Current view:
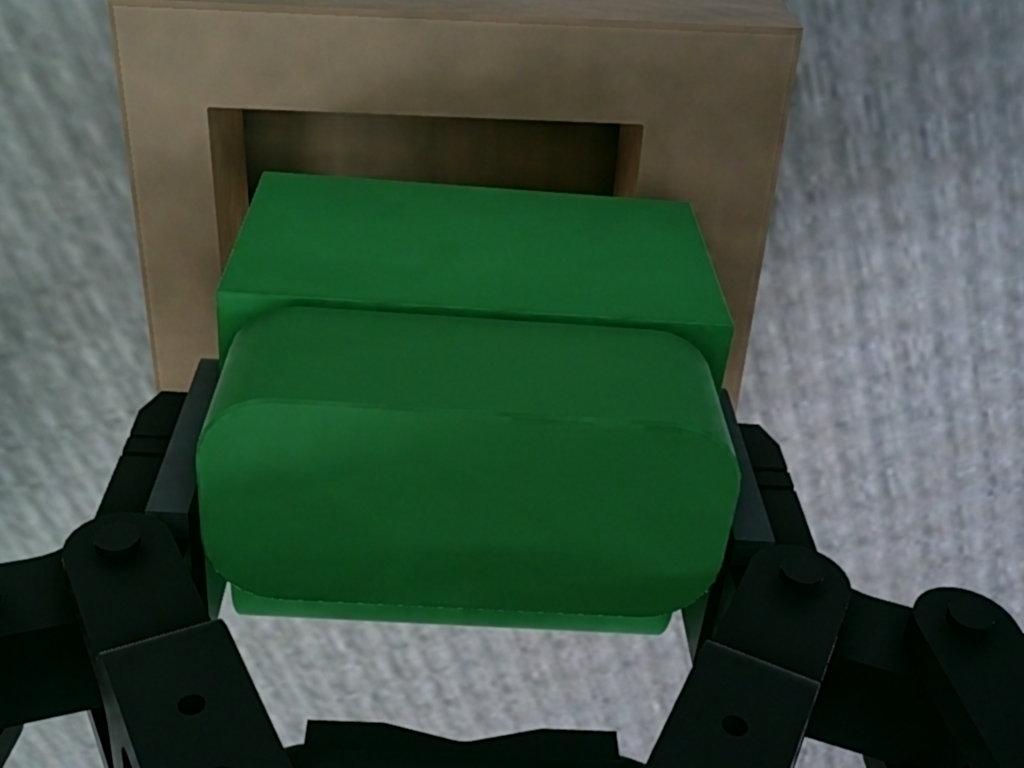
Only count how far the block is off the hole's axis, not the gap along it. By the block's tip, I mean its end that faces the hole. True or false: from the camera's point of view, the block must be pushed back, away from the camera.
False
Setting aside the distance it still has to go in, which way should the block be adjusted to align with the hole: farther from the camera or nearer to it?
Nearer
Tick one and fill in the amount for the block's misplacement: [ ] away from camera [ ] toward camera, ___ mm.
Away from camera, 4 mm
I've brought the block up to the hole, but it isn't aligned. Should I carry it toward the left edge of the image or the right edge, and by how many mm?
The left edge, 7 mm
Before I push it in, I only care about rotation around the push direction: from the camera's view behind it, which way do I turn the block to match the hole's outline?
Counterclockwise
